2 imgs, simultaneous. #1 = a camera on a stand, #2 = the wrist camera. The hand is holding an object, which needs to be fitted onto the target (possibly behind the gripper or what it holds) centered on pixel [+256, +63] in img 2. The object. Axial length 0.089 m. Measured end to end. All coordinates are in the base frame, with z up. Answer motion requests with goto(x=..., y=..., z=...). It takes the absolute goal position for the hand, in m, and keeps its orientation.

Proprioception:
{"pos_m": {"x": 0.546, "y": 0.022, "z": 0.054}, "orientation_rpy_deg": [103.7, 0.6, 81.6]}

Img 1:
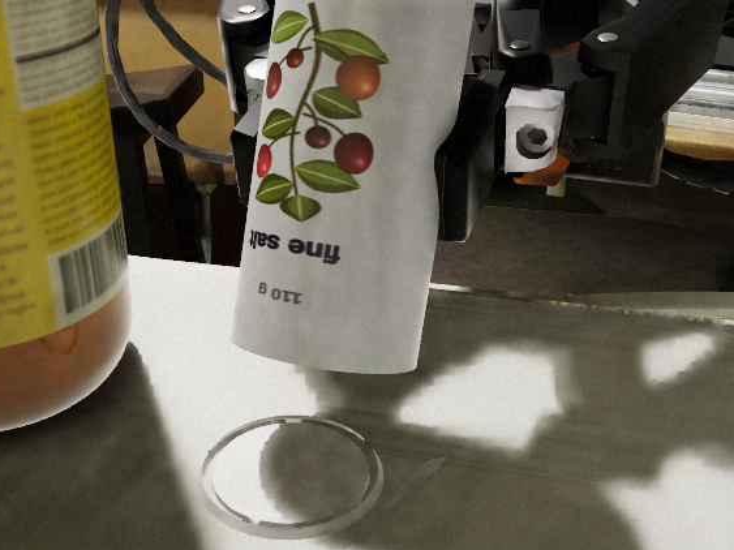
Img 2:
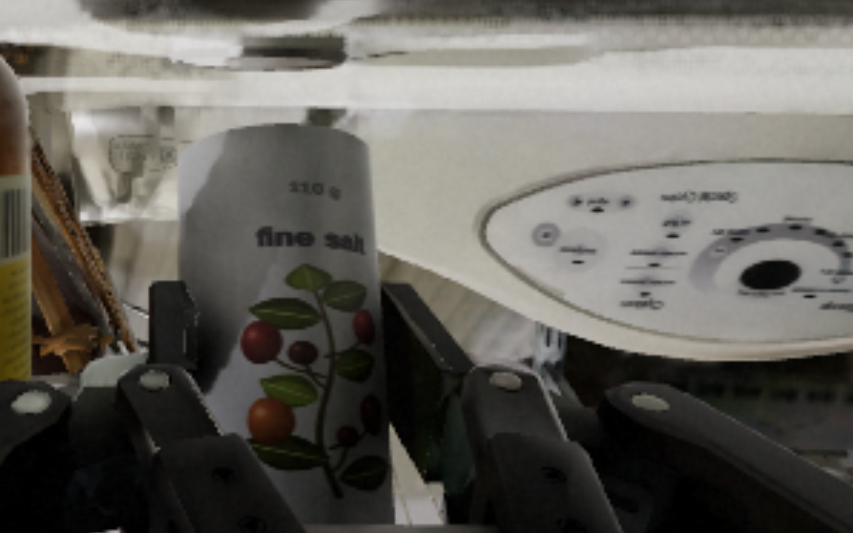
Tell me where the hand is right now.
{"x": 0.546, "y": 0.022, "z": 0.054}

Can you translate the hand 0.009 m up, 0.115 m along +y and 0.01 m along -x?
goto(x=0.536, y=0.137, z=0.063)
